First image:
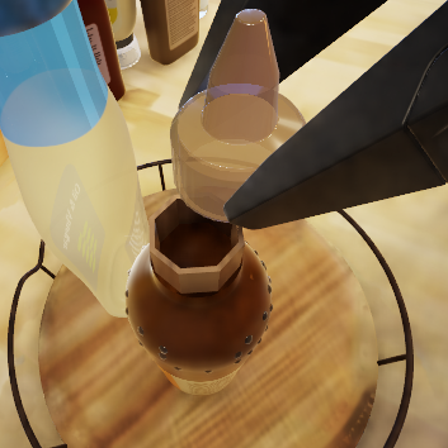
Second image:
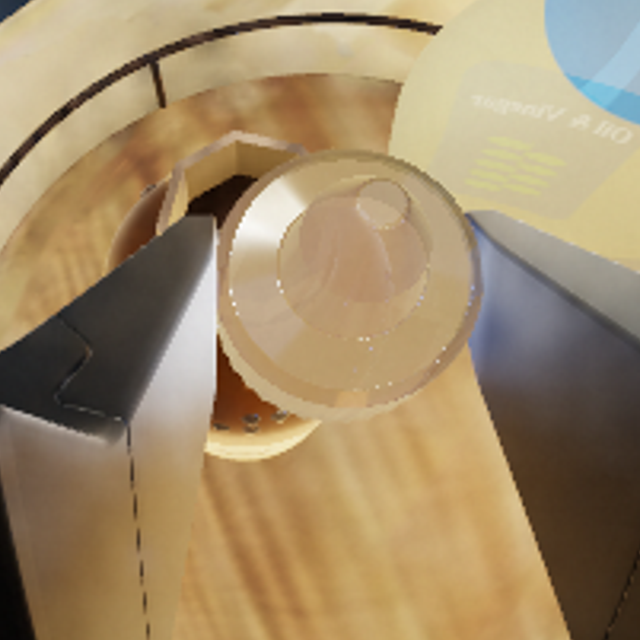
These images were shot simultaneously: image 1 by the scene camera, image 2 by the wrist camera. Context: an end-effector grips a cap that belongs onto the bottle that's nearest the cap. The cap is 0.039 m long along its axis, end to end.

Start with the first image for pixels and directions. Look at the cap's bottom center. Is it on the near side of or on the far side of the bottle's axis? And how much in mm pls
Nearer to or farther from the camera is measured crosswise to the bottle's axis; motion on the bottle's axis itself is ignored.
15.0 mm to the far side

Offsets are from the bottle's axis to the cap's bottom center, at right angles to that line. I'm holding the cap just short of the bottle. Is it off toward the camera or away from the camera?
It's off away from the camera.

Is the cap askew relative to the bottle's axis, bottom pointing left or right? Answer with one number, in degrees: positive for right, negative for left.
0
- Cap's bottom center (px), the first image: [231, 174]
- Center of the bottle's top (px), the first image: [195, 230]
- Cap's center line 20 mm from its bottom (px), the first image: [239, 111]
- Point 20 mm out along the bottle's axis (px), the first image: [193, 178]
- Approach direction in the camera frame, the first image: [0.08, 0.51, 0.86]
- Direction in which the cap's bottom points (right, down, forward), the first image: [0.08, 0.51, 0.85]
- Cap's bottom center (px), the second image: [336, 303]
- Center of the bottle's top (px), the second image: [249, 214]
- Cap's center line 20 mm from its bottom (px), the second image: [355, 261]
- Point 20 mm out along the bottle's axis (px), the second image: [250, 157]
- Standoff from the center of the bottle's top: 3.9 mm
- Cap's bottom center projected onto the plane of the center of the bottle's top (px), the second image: [333, 310]
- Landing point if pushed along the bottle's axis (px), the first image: [230, 184]
